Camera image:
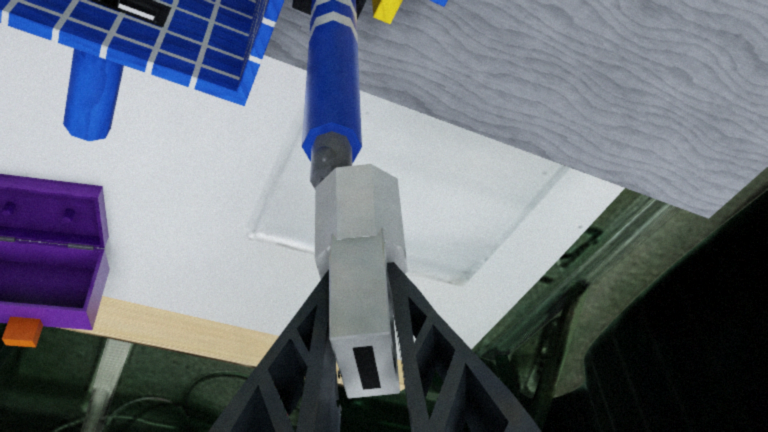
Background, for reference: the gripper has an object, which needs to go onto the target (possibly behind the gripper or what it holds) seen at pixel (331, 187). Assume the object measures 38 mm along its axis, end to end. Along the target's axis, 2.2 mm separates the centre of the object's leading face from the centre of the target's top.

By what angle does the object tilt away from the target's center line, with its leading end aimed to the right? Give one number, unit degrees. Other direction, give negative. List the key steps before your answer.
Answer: Leading end at (358,193)
30 mm back along its center line: (365,324)
If it were straight, that would be at (362,317)
The difference has a component of 3.0 px to the right
At about 6.09 px/mm, that's 3.0 / 6.09 = 0.5 mm
Its tail end leans asin(0.5 / 30) = 1° that way, so its leading end points to the left
Answer: -1
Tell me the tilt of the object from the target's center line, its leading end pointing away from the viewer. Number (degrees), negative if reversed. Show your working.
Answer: If it were straight, the object would be seen about 42° from end-on
It's seen about 46° from end-on
Its tail end leans 46 - 42 = 4° away from the viewer, so its leading end points toward the viewer
Answer: -4
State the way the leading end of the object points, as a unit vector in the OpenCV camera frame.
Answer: [-0.06, -0.75, 0.66]
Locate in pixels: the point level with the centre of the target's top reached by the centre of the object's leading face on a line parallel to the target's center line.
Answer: (358,186)
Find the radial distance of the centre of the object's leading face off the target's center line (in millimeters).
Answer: 5.4 mm
